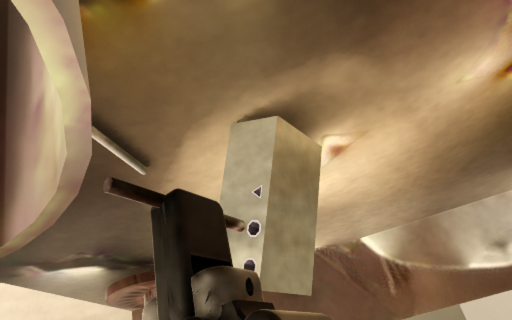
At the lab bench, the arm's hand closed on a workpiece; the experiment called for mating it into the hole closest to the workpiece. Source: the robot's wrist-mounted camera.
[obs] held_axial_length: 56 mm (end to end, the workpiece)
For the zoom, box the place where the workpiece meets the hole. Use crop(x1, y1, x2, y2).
crop(180, 180, 280, 280)
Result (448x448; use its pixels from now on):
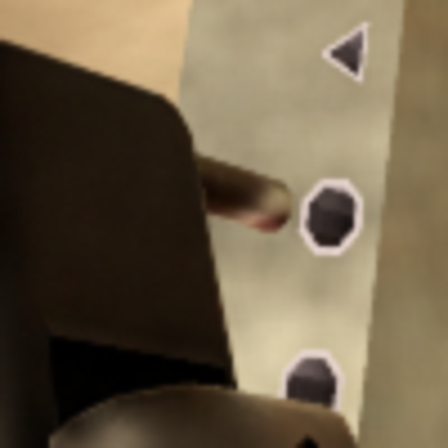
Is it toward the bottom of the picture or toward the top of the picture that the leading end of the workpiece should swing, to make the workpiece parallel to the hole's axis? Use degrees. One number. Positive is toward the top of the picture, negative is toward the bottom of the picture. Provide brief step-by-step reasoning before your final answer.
Leading end at (273, 206)
10 mm back along its center line: (191, 181)
If it were straight, that would be at (194, 183)
The difference has a component of 1.7 px toward the top of the picture
At about 13.01 px/mm, that's 1.7 / 13.01 = 0.1 mm
Its rear end leans asin(0.1 / 10) = 1° that way, so its leading end points toward the bottom of the picture
Final answer: 1
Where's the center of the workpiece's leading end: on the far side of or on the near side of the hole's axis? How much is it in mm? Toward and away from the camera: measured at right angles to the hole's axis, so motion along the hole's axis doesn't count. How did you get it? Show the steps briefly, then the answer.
Leading end at (273, 206), hole at (331, 216)
Gap along the axis ≈ 13.9 mm
Pushed straight in, it lands at (371, 235)
Its miss has a component of 43.6 px to the near side
Scale that way ≈ 8.96 px/mm
Offset = 43.6 / 8.96 = 4.9 mm
Final answer: Near side, 4.9 mm
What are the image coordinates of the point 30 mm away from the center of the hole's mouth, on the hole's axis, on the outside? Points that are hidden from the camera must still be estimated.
(100, 148)
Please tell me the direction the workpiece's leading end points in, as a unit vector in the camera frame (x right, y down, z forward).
[0.61, 0.32, 0.72]
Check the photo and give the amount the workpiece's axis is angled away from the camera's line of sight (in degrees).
42°
